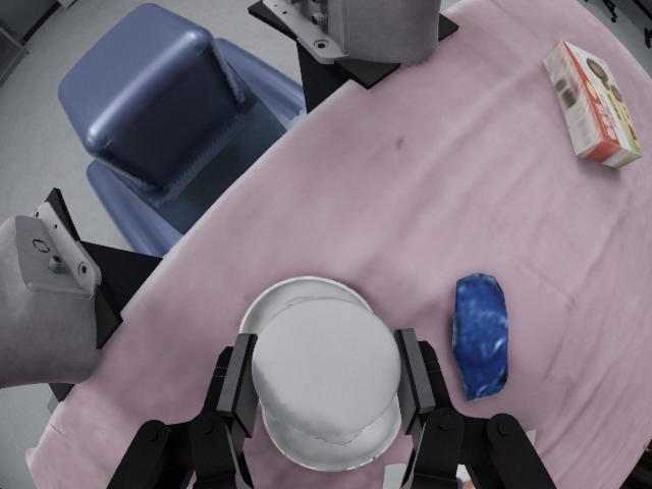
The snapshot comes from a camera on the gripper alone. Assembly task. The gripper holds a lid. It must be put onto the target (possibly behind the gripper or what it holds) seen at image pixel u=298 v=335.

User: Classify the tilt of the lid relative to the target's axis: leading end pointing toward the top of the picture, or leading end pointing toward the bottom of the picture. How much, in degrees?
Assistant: 0°
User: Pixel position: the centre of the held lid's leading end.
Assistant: [326, 360]
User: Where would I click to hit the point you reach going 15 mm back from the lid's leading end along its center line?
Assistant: [326, 370]
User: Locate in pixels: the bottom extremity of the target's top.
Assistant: [299, 369]
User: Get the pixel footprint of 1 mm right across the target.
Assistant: 1.6
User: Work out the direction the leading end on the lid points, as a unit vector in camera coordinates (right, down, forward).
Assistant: [0.02, 0.14, 0.99]
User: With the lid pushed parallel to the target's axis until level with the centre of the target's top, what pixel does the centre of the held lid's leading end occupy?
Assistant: [328, 335]
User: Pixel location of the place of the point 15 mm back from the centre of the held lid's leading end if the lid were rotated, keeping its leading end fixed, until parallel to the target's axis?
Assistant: [325, 370]
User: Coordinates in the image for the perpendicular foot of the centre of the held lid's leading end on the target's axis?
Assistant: [281, 360]
